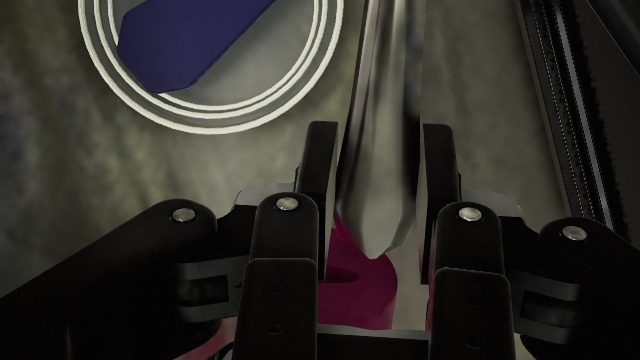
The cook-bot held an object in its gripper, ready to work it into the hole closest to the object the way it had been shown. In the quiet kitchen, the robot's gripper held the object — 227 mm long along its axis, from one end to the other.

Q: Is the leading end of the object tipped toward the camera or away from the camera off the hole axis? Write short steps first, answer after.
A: If it were straight, the object would be seen about 51° from end-on
It's seen about 46° from end-on
Its rear end leans 51 - 46 = 5° toward the camera, so its leading end points away from the camera
=> away
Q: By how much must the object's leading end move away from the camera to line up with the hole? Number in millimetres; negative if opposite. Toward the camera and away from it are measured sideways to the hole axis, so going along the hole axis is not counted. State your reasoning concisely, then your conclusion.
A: Leading end at (370, 251), hole at (318, 273)
Gap along the axis ≈ 14.8 mm
Pushed straight in, it lands at (366, 292)
Its miss has a component of 14.7 px toward the camera
Scale that way ≈ 2.36 px/mm
Offset = 14.7 / 2.36 = 6.2 mm
=> 6.2
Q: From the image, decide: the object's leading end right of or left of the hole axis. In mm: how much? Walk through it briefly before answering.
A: Leading end at (370, 251), hole at (318, 273)
Gap along the axis ≈ 14.8 mm
Pushed straight in, it lands at (366, 292)
Its miss has a component of 49.0 px right
Scale that way ≈ 3.55 px/mm
Offset = 49.0 / 3.55 = 13.8 mm
=> right, 13.8 mm
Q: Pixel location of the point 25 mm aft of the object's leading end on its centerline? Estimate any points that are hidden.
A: (378, 178)
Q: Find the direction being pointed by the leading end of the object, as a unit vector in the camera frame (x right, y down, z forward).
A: [-0.03, 0.77, 0.63]
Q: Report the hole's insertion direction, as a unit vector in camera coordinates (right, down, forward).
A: [-0.05, 0.83, 0.55]
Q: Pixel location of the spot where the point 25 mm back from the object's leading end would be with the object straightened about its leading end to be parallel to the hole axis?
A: (379, 172)
